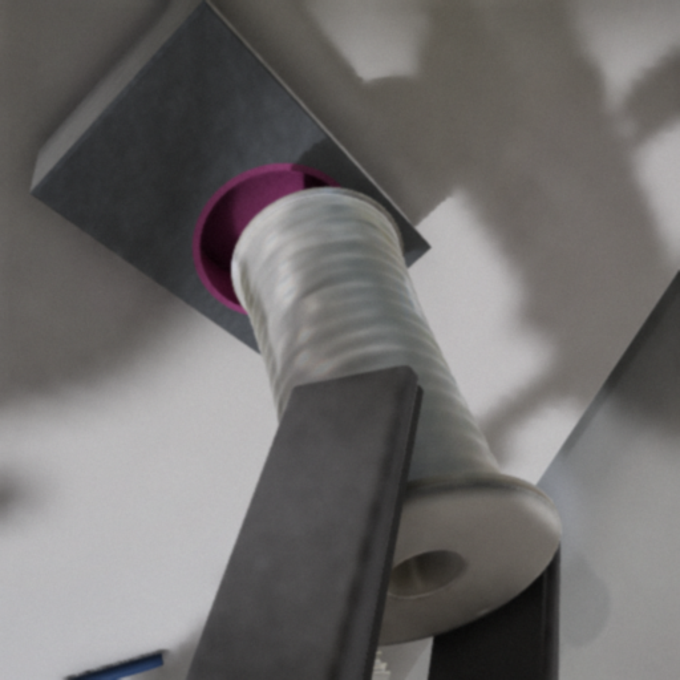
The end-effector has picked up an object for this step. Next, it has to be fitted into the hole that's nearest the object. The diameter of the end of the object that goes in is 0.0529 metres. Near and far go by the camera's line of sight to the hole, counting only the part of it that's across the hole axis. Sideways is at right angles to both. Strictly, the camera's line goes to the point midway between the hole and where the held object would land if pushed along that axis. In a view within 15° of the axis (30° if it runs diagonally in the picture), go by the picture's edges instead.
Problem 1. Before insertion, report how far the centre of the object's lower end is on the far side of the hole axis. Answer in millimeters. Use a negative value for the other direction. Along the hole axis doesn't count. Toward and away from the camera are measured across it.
-5.7

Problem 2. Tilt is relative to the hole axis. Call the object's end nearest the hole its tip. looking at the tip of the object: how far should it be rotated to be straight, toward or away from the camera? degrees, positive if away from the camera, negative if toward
+2°

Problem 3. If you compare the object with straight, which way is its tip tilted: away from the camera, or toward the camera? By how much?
Toward the camera, 2 degrees

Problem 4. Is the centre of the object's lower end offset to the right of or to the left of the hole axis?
right

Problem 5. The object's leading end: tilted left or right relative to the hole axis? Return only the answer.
right

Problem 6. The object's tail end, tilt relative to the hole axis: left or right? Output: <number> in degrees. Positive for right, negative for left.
-5

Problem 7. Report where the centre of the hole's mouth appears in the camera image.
(279, 245)

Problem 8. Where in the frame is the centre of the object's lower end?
(318, 266)

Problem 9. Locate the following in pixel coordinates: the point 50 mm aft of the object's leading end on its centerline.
(357, 377)

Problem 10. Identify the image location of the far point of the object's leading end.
(346, 326)

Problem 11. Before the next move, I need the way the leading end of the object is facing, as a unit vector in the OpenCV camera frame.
[-0.21, -0.63, 0.74]

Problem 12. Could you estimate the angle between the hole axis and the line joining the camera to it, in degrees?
30°

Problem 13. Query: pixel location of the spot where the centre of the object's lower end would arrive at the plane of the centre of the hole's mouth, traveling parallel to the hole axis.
(295, 221)
